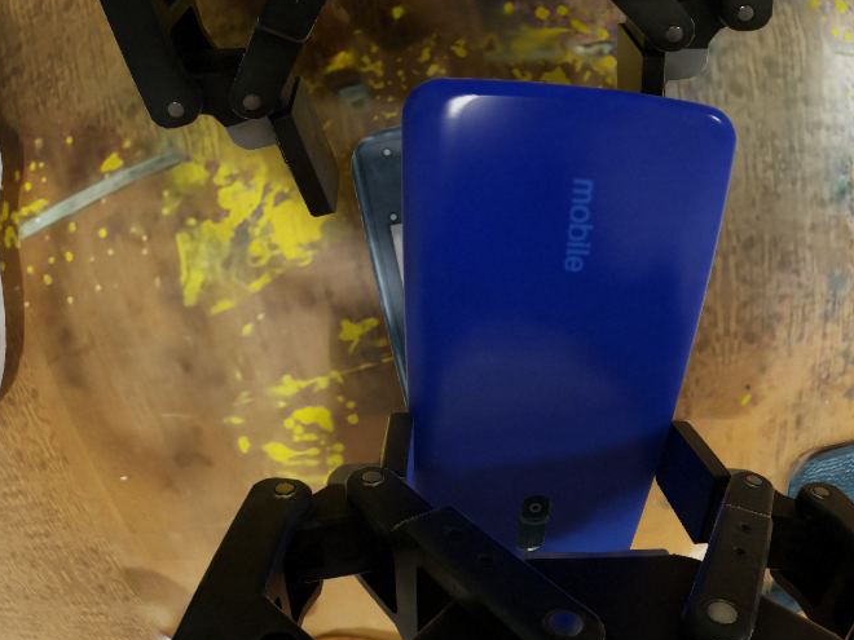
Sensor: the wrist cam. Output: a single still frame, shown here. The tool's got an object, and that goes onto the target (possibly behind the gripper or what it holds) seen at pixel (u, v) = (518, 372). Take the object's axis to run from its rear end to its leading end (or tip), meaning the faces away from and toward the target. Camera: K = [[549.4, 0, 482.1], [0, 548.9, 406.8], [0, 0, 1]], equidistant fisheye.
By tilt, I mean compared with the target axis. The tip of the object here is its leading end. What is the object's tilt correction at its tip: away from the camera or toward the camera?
The tip needs 8° away from the camera.

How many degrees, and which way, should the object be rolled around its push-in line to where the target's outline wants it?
11° counterclockwise.

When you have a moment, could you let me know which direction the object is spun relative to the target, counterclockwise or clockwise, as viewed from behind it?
Clockwise

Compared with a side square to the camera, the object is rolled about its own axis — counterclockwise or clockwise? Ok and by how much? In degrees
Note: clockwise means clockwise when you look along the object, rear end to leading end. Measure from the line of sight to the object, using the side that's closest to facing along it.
clockwise, 18 deg

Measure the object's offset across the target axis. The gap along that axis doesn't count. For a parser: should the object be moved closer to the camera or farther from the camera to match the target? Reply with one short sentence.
It should be moved farther from the camera.

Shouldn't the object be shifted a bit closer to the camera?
No

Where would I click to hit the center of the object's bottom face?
[547, 397]

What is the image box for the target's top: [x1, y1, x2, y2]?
[342, 95, 637, 571]

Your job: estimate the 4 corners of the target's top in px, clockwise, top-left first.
[342, 137], [610, 95], [637, 542], [449, 571]

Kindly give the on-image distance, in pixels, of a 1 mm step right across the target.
3.0

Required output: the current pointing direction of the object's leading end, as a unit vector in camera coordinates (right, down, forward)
[-0.04, -0.58, 0.81]

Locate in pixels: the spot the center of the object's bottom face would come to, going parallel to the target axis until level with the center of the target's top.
[536, 357]

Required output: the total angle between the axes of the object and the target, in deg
8 deg
